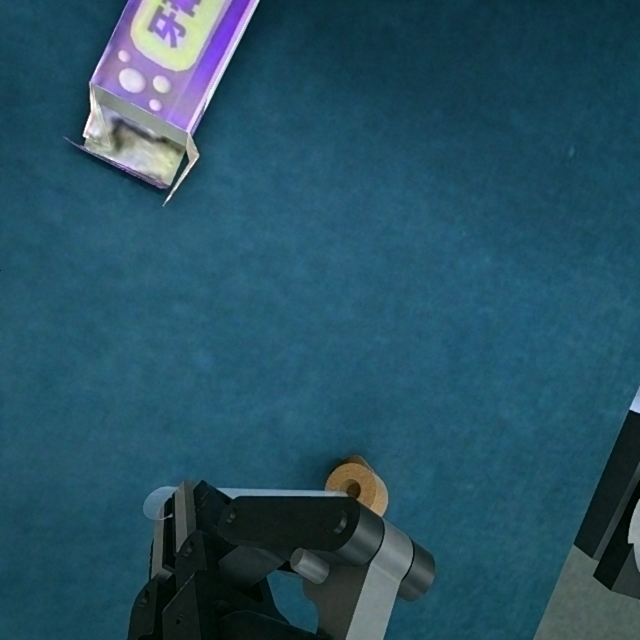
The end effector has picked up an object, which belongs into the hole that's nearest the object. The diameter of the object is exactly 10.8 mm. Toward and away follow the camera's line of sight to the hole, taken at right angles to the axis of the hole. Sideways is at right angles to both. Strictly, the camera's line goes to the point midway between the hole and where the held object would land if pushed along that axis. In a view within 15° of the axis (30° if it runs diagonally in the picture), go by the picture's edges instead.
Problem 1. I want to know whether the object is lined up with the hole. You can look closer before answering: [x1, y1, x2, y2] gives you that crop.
[290, 450, 390, 550]
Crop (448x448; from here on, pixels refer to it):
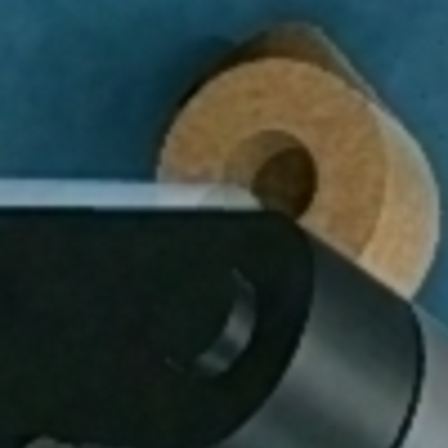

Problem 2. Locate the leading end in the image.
(228, 224)

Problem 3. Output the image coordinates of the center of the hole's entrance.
(269, 180)

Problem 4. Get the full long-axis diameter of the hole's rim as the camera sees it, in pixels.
104 px

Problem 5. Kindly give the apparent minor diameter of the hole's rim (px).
94 px

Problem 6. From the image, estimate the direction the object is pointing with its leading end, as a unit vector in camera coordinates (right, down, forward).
[0.38, 0.29, 0.88]

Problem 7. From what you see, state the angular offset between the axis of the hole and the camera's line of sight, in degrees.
22 deg

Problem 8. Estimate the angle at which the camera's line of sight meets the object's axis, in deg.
20 deg

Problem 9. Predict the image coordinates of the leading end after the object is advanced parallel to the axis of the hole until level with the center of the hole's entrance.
(236, 229)

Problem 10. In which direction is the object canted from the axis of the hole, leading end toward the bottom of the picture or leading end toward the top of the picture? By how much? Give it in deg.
Hard to tell from this view: probably between 27 deg up and 9 deg down. I'd look again from closer, or from another side.

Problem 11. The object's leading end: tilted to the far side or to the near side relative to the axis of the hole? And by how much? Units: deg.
Can't tell exactly from this view: somewhere between 6 deg to the near side and 30 deg to the far side. I'd look again from closer, or from another side.

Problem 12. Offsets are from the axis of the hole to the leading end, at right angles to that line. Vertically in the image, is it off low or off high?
Low

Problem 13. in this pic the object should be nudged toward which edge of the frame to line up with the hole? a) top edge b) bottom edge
a

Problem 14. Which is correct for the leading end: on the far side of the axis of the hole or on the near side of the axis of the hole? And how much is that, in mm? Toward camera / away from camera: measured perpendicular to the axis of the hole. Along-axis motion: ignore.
Far side, 0.8 mm
